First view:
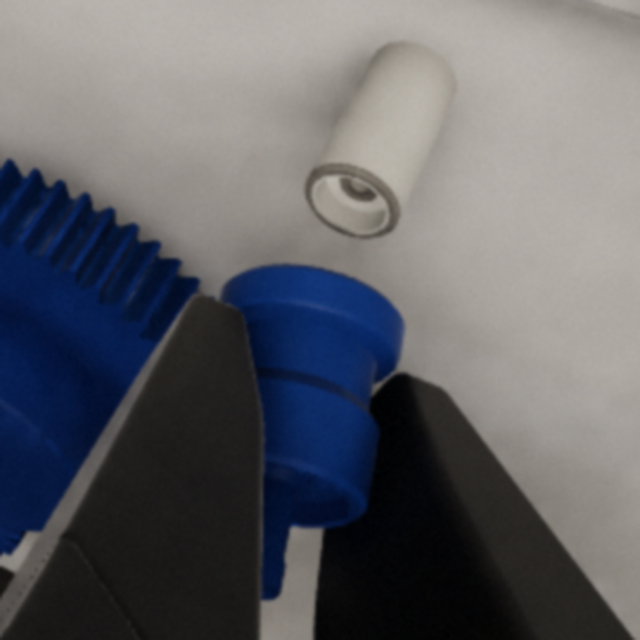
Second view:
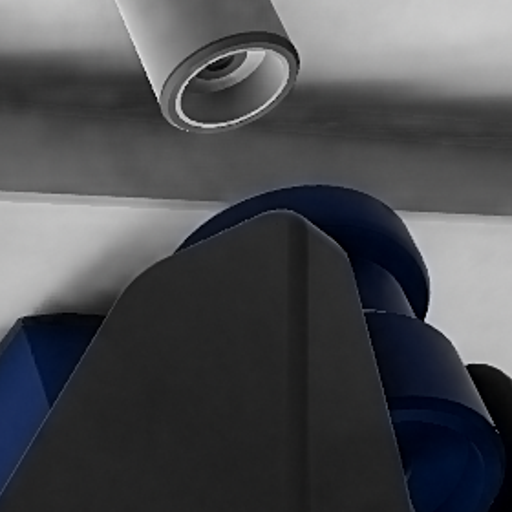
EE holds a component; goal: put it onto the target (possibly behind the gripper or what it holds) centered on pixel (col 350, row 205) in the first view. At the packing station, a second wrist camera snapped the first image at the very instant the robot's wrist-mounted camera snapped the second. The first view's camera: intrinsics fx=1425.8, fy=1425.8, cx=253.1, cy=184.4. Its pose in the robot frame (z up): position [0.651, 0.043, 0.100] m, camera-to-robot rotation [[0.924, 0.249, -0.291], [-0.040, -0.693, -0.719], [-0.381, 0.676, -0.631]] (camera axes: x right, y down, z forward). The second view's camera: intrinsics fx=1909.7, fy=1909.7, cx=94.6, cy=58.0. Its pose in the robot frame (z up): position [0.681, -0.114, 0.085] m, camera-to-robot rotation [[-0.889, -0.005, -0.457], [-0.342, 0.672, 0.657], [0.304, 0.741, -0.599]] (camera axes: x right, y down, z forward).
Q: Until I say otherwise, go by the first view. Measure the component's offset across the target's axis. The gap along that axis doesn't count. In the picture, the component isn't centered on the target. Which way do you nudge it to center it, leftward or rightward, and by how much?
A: Leftward, 1.0 mm
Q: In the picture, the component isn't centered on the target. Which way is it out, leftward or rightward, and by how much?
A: Rightward, 1.0 mm
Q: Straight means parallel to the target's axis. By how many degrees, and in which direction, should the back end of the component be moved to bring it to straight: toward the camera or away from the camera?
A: 8°, toward the camera
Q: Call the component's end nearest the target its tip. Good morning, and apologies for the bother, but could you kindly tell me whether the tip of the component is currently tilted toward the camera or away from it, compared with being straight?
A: Toward
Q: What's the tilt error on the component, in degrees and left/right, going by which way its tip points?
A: 13° left
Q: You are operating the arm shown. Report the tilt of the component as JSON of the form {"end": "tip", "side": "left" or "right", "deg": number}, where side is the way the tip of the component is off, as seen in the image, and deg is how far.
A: {"end": "tip", "side": "left", "deg": 13}
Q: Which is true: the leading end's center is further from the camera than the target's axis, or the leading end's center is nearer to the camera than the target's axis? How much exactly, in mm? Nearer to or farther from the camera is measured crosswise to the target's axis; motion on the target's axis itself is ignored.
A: 1.7 mm nearer
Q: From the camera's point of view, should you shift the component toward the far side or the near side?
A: The far side
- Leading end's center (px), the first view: (312, 309)
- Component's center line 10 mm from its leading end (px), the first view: (287, 429)
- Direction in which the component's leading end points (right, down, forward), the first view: [0.20, -0.83, 0.52]
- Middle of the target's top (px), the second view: (232, 89)
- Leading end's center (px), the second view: (281, 284)
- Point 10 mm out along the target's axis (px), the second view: (297, 229)
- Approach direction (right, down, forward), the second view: [-0.30, -0.74, 0.60]
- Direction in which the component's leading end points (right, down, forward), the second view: [-0.21, -0.59, 0.78]
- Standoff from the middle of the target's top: 12.6 mm
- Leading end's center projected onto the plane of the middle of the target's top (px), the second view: (201, 105)
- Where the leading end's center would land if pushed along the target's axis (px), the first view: (366, 198)
